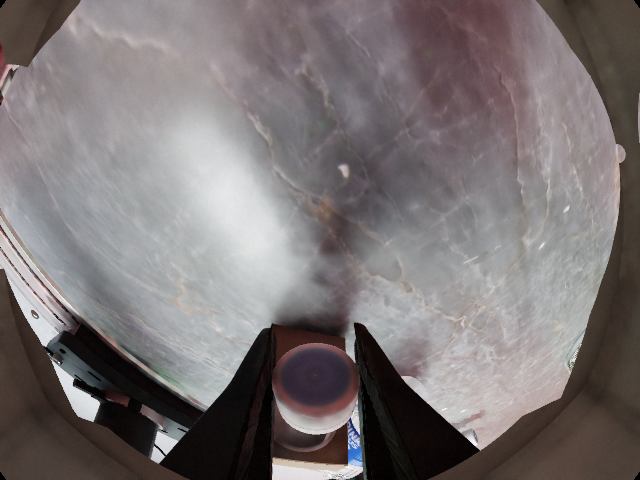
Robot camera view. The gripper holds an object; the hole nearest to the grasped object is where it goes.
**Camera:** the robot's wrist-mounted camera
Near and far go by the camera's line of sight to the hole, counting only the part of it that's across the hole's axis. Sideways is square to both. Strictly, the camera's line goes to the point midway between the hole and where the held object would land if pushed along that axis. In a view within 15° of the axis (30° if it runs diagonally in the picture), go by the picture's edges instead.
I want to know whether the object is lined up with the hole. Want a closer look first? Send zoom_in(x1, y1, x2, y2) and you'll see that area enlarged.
zoom_in(250, 310, 420, 480)
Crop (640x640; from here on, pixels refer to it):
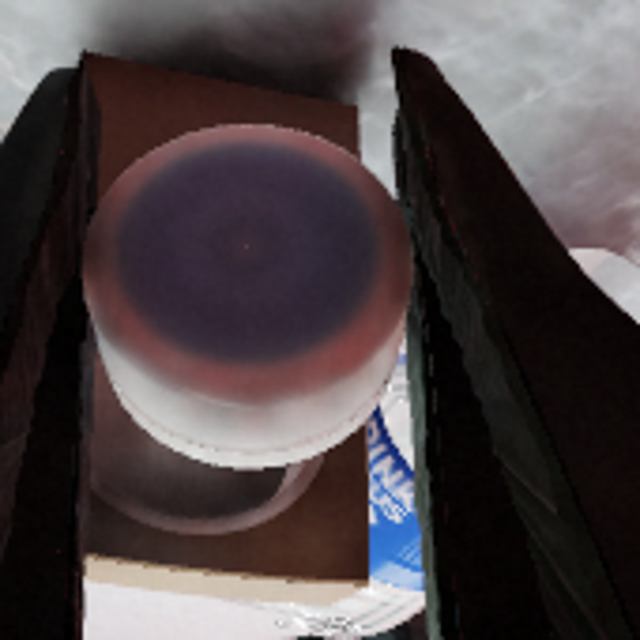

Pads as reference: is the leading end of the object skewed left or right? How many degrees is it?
right, 1°

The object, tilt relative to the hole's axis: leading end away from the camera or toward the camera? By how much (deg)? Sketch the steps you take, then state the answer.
Leading end at (250, 334)
10 mm back along its center line: (248, 292)
If it were straight, that would be at (277, 292)
The difference has a component of 12.0 px toward the camera
At about 8.85 px/mm, that's 12.0 / 8.85 = 1.4 mm
Its back end leans asin(1.4 / 10) = 8° that way, so its leading end points away from the camera
So: away, 8°

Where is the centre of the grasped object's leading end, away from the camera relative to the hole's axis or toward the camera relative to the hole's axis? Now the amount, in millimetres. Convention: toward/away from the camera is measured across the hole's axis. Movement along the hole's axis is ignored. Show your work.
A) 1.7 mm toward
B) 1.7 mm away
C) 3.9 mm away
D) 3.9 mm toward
Leading end at (250, 334), hole at (193, 404)
Gap along the axis ≈ 27.4 mm
Pushed straight in, it lands at (195, 419)
Its miss has a component of 11.8 px toward the camera
Scale that way ≈ 7.1 px/mm
Offset = 11.8 / 7.1 = 1.7 mm
So: A

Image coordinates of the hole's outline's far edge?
(250, 316)

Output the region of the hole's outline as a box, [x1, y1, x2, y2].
[67, 298, 315, 519]

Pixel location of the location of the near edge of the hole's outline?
(129, 500)

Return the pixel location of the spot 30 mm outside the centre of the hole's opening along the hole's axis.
(254, 306)

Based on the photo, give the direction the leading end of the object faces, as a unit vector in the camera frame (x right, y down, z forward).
[0.01, 0.84, 0.54]
